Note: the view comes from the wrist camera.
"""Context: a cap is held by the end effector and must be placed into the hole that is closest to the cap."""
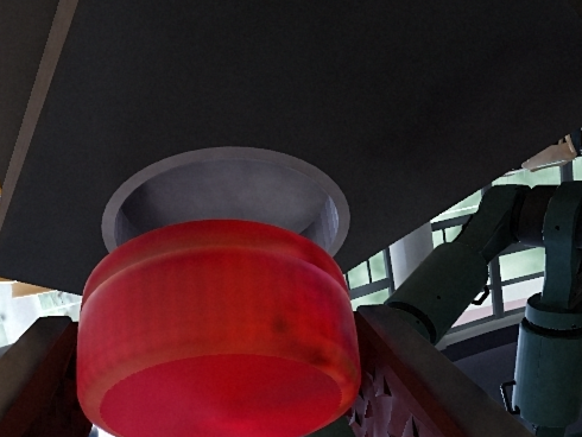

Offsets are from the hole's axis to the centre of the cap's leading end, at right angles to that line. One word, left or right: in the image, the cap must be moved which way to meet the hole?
right

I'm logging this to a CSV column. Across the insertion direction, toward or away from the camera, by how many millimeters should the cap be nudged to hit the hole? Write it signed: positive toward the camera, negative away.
-8.3

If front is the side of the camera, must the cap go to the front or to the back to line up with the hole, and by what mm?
To the back, 8.3 mm.

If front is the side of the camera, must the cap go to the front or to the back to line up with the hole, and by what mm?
To the back, 8.3 mm.

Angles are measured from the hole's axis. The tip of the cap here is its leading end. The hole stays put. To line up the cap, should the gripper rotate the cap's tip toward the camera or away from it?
Rotate the tip 8° toward the camera.
